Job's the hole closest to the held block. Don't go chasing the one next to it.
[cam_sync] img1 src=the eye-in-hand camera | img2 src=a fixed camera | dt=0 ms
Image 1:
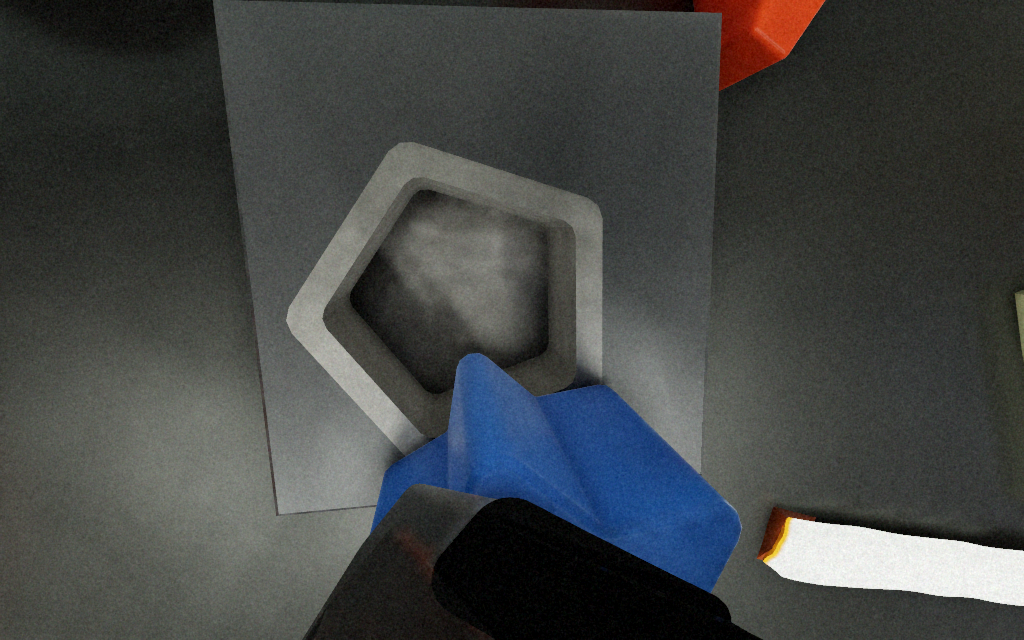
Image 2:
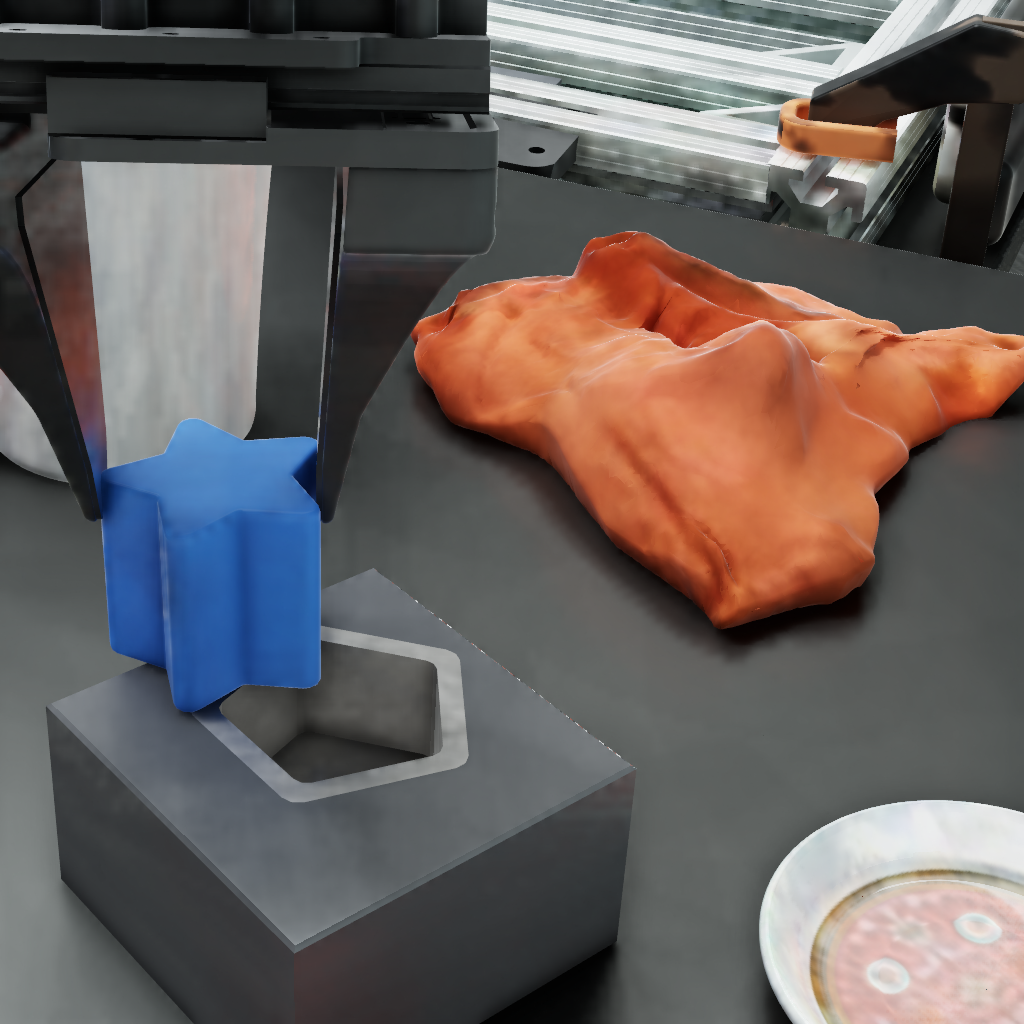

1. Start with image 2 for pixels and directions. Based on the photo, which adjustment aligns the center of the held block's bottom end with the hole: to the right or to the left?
Right
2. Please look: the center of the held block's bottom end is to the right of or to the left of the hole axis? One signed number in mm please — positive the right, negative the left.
-21.9
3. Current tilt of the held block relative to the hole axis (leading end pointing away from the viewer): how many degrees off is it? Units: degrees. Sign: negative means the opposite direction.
-0.7
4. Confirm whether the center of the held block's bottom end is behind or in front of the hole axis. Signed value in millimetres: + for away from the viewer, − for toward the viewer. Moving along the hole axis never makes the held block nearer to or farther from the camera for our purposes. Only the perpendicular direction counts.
19.0
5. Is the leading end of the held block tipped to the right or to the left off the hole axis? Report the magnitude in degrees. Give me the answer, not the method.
Right, 0.3°
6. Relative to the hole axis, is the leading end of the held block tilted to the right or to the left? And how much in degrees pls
Right, 0.3°
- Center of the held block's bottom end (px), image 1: [512, 466]
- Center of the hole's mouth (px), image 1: [464, 311]
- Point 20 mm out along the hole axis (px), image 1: [470, 336]
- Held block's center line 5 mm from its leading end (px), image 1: [516, 480]
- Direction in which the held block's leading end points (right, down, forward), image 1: [-0.13, -0.19, 0.97]
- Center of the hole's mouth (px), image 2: [340, 707]
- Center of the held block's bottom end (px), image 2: [225, 646]
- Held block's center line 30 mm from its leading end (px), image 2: [221, 518]
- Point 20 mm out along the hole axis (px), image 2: [340, 622]
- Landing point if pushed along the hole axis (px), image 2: [225, 648]
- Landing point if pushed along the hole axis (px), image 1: [512, 465]
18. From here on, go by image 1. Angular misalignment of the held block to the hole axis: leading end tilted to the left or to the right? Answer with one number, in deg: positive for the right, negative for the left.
0.3
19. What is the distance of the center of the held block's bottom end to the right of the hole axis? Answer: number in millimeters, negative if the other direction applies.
0.6
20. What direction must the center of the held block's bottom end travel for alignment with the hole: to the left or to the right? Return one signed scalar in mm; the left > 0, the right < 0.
0.6
